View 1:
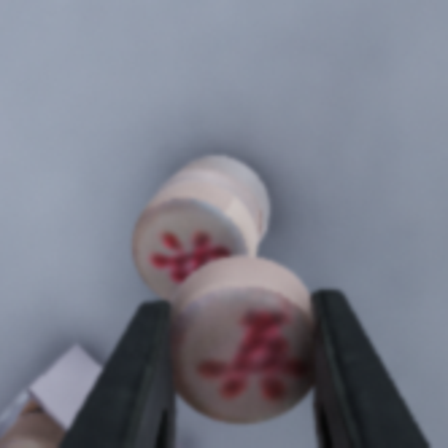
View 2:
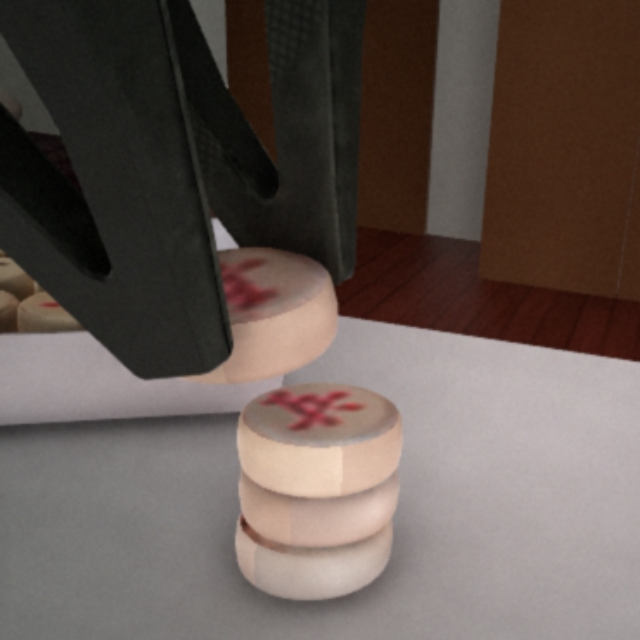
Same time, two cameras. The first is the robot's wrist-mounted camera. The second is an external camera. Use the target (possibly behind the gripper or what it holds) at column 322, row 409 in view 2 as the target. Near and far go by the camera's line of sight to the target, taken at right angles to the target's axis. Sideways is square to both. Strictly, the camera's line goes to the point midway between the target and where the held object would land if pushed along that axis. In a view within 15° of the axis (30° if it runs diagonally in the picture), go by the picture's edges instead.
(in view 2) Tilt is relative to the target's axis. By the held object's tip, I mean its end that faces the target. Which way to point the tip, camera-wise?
Toward the camera.

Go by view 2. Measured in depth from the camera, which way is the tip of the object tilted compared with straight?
Away from the camera

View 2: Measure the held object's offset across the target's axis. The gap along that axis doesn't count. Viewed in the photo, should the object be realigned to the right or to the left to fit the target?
Right

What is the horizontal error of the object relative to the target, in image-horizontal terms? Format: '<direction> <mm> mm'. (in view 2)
left 11 mm

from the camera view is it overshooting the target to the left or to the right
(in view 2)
to the left

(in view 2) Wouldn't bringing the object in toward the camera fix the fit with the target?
No

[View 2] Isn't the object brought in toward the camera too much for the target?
Yes

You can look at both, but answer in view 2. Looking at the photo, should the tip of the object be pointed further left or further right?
It should be pointed further left.

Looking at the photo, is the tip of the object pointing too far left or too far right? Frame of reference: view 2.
It's pointing too far right.
